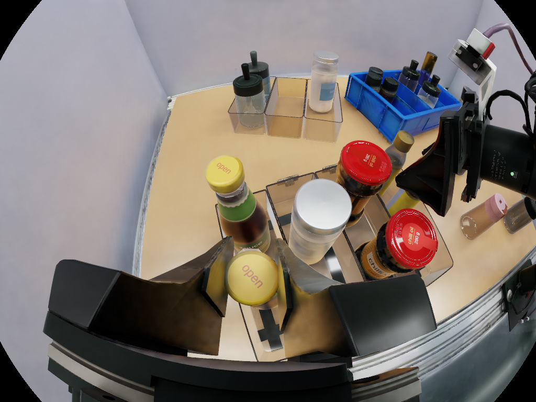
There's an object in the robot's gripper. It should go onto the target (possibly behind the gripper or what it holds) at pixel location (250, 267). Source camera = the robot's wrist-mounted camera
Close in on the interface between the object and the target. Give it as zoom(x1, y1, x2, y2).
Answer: zoom(190, 210, 310, 330)
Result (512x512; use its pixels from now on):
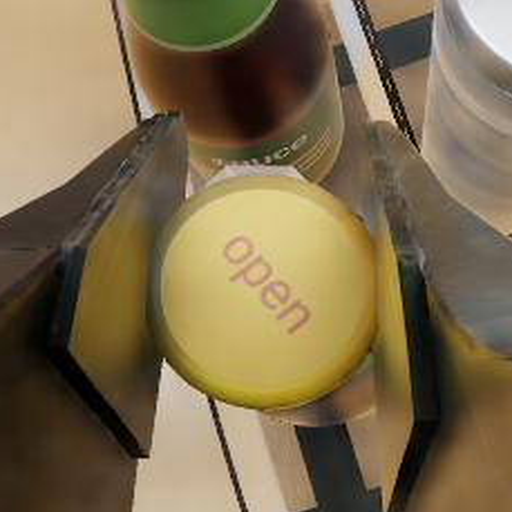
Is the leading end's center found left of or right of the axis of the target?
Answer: Right
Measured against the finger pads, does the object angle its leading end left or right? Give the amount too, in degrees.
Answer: 0°
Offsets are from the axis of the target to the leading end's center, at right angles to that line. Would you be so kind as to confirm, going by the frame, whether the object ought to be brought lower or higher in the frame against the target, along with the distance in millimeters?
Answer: Higher, 8.7 mm
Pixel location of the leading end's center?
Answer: x=265, y=299
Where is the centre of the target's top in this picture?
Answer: x=256, y=244
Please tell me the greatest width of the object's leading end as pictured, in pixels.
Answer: 225 px
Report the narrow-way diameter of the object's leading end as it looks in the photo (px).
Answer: 216 px
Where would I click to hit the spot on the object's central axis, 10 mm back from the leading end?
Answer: x=262, y=289
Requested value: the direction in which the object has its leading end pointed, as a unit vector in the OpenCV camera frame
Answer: [-0.03, 0.49, 0.87]
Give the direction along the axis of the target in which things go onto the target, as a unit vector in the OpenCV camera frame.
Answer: [0.06, 0.48, 0.87]
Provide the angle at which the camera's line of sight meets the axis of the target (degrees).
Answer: 14°
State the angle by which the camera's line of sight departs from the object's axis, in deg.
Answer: 8°
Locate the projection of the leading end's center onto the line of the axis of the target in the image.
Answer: x=254, y=241
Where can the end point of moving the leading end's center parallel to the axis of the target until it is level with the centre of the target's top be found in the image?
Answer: x=268, y=301
